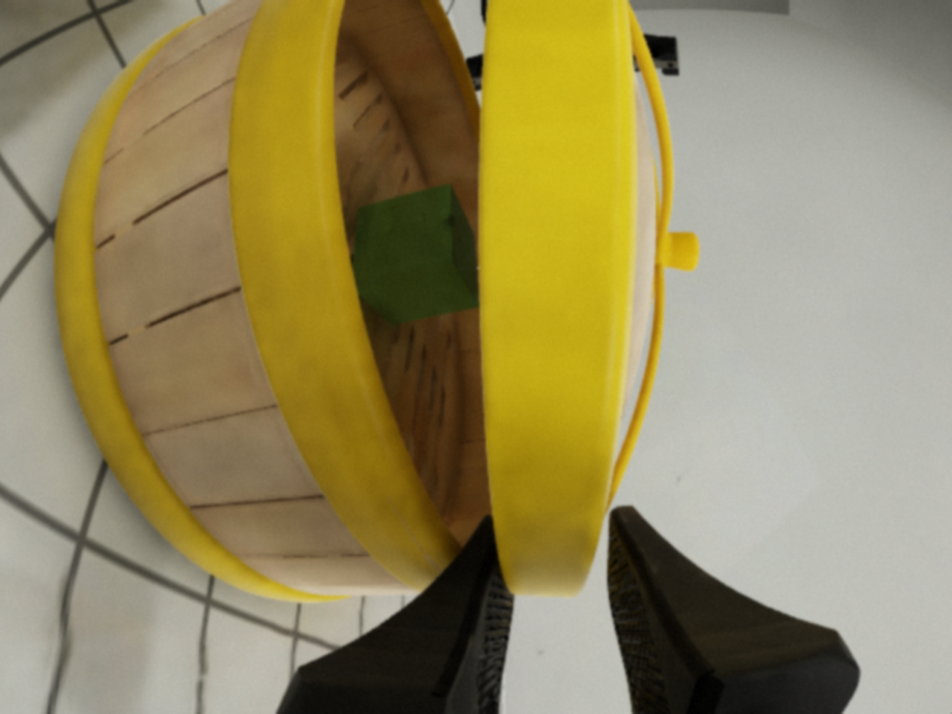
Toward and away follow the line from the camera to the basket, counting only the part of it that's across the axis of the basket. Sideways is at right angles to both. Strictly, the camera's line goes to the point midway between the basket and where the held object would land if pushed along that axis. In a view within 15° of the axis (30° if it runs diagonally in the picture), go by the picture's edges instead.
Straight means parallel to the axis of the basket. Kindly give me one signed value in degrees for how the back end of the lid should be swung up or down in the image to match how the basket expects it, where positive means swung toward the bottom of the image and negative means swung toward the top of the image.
-10°

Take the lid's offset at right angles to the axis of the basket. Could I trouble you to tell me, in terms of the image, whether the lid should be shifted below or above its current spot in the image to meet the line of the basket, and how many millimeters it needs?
Below, 0.9 mm

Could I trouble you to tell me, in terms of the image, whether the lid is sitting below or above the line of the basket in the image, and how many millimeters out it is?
Above, 0.9 mm
